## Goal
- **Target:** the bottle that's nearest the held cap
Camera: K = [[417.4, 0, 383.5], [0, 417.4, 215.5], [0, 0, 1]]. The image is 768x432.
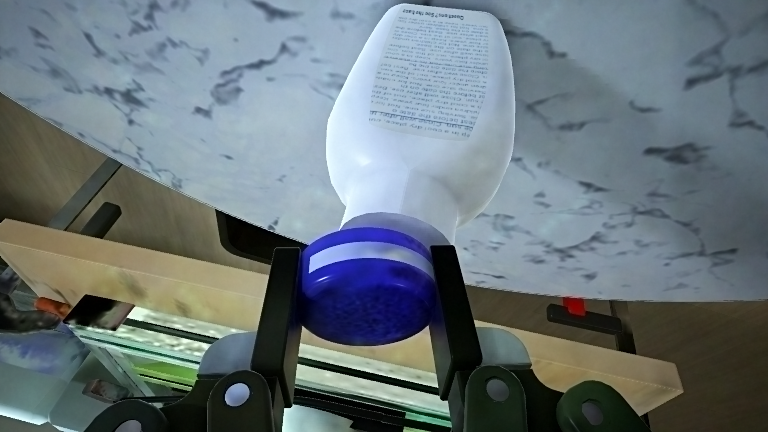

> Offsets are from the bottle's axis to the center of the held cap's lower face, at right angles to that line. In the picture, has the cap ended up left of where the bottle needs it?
Yes
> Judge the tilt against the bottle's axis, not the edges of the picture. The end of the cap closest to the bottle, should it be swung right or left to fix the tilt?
It should be swung right.
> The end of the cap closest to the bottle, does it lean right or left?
It leans left.
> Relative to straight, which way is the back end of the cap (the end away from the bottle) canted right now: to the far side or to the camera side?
Camera side
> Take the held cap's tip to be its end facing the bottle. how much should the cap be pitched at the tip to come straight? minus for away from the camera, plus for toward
+3°
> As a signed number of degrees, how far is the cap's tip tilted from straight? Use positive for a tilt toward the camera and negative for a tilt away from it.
-3°
